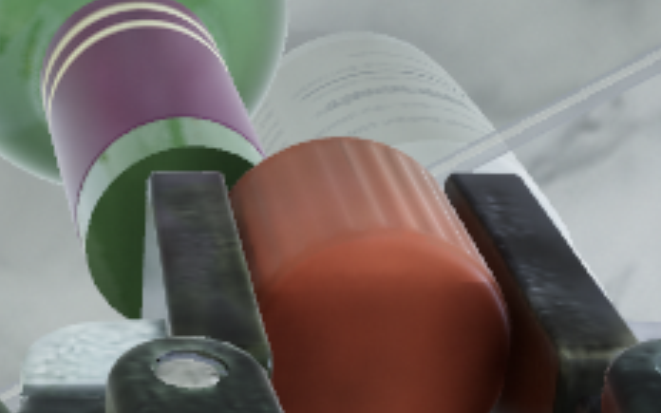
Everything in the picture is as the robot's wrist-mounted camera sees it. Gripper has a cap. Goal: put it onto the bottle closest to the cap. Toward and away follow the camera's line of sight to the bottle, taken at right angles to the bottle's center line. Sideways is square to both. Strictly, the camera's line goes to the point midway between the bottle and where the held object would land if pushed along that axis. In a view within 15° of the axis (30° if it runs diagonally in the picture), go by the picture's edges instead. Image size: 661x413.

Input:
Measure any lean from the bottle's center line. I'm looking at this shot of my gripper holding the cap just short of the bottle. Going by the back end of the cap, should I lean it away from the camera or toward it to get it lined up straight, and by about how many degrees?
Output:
Away from the camera, 1.7°
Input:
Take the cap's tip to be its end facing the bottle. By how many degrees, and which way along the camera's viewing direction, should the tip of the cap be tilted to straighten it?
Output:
1.7° toward the camera
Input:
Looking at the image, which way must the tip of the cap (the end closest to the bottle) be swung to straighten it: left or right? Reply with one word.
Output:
left
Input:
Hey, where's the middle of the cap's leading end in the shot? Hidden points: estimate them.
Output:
x=330, y=252
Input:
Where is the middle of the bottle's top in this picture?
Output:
x=188, y=242
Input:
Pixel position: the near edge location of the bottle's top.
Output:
x=148, y=154
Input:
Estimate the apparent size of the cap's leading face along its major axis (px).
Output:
254 px
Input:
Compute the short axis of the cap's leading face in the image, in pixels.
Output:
225 px
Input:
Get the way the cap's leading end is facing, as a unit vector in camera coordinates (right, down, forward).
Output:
[-0.01, -0.39, 0.92]
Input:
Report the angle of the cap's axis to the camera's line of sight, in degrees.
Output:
26.9°
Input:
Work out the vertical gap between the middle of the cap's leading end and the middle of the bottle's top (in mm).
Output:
8.2 mm
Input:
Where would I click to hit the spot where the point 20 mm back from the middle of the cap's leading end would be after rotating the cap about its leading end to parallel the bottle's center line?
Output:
x=383, y=354
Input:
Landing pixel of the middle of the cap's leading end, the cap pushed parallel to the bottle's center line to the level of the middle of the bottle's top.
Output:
x=312, y=217
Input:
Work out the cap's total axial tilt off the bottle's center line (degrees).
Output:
3.1°
